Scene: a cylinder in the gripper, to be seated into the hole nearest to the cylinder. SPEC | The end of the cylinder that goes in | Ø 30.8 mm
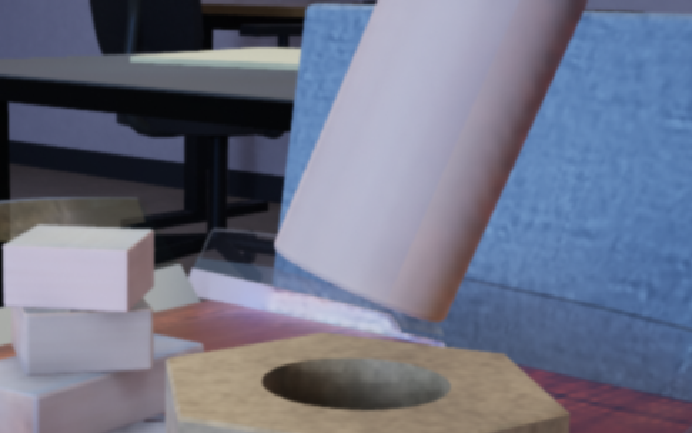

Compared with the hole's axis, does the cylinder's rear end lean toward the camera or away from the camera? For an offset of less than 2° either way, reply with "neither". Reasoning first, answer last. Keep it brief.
If it were straight, the cylinder would be seen about 78° from end-on
It's seen about 84° from end-on
Its rear end leans 84 - 78 = 6° away from the camera, so its lower end points toward the camera
=> Away

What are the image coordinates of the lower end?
[357, 284]

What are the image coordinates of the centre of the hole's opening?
[356, 382]

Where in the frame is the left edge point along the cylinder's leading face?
[272, 247]

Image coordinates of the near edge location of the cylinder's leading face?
[360, 297]

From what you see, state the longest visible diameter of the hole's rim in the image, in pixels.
189 px

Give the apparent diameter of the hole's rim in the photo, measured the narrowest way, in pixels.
51 px

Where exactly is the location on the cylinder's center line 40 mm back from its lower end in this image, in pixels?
[459, 54]

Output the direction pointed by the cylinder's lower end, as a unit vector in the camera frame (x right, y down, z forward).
[-0.39, 0.91, 0.14]

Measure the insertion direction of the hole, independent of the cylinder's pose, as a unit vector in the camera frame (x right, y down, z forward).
[-0.01, 0.98, 0.21]

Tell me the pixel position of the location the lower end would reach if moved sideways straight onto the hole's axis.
[359, 284]

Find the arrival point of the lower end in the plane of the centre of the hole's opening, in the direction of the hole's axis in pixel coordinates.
[354, 382]
